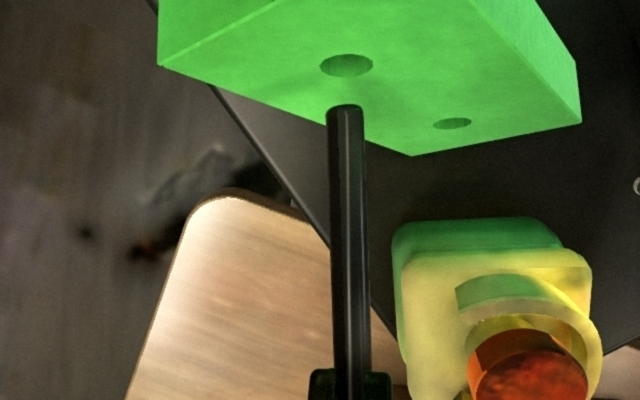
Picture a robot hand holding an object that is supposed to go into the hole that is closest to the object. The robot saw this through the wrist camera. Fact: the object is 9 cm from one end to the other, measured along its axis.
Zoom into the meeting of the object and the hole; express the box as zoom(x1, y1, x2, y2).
zoom(250, 40, 470, 260)
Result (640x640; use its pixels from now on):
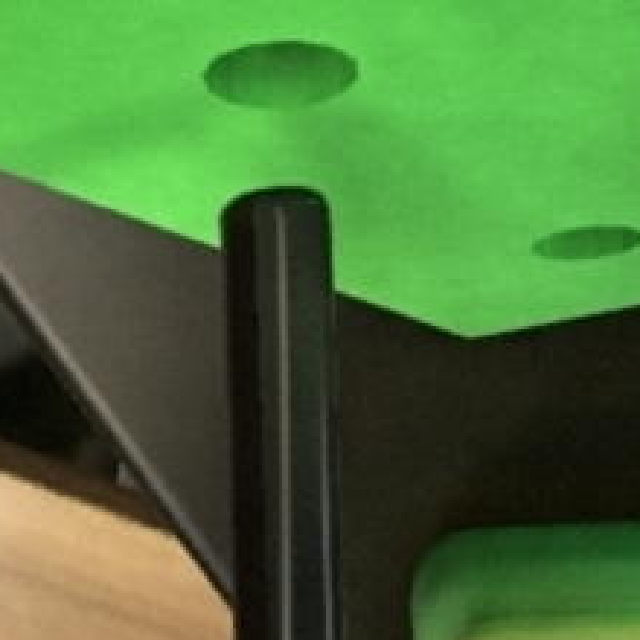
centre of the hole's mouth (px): (280, 76)
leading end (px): (275, 191)
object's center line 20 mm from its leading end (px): (283, 421)
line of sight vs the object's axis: 79.2°
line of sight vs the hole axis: 65.4°

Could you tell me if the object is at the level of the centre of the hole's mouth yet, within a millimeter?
no
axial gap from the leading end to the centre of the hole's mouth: 9.2 mm
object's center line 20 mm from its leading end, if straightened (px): (283, 417)
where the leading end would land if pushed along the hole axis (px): (271, 91)

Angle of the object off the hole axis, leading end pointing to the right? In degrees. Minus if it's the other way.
-0.1

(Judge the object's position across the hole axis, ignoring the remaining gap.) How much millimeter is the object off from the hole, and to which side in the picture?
0.8 mm to the left

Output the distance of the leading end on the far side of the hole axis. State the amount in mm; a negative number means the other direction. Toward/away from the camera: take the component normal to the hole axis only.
2.9

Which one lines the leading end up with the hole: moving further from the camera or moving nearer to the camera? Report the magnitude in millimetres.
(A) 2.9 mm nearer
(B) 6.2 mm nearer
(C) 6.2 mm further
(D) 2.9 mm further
A

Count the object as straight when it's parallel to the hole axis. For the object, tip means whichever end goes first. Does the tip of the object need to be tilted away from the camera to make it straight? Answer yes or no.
yes

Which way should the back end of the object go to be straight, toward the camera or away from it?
Toward the camera, by 9.2°.
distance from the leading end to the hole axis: 3.0 mm
